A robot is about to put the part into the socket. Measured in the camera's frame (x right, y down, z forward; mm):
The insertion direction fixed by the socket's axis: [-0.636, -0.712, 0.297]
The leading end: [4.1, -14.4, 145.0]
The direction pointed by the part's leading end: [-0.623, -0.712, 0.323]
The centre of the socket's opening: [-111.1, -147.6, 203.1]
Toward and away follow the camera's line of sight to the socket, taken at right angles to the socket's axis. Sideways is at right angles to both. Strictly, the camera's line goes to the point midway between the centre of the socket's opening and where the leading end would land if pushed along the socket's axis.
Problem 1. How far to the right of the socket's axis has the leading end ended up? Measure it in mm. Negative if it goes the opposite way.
-2.4
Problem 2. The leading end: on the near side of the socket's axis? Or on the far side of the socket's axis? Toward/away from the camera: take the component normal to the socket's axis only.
near side
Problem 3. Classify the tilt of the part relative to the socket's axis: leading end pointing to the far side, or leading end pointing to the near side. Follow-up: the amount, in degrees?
far side, 2°
